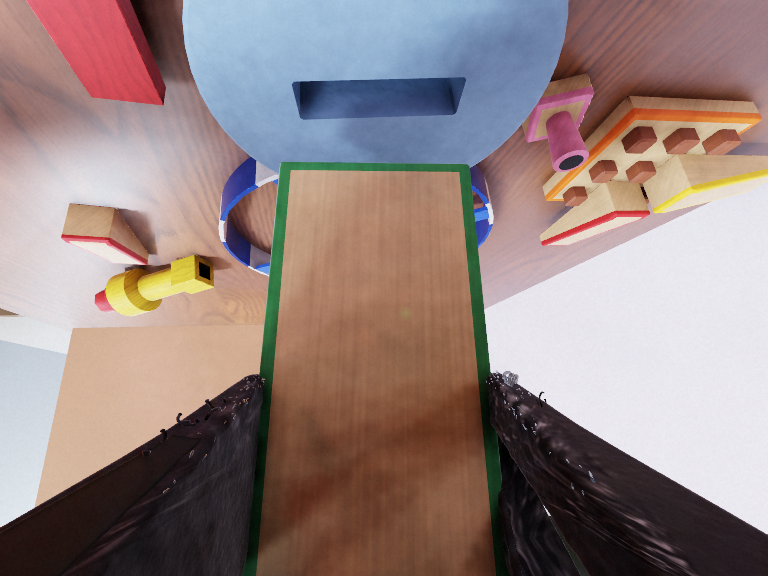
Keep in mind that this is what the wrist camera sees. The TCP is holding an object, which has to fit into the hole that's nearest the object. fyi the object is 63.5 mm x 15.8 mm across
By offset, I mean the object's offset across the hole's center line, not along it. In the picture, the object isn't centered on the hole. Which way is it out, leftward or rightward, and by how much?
Leftward, 4 mm
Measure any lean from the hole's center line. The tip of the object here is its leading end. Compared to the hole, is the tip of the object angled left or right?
Right.
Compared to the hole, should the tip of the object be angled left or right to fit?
Left.
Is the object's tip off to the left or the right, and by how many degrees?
The right, 4°
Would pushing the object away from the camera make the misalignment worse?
No
